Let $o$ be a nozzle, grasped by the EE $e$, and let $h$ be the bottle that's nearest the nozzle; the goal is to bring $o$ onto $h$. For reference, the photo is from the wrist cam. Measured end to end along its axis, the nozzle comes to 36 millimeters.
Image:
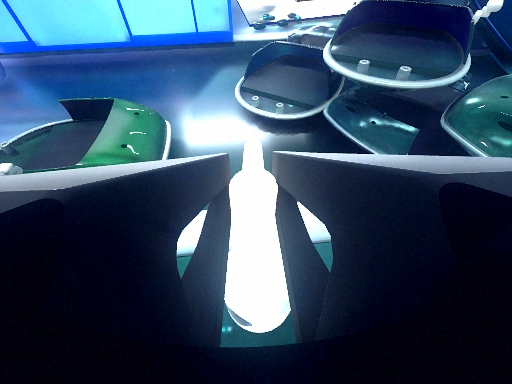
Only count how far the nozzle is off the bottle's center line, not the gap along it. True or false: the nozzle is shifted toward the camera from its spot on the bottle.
False

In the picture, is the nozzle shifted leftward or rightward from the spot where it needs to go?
It's shifted leftward.

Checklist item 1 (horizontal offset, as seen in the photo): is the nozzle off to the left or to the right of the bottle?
Left

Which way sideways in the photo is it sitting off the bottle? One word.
left
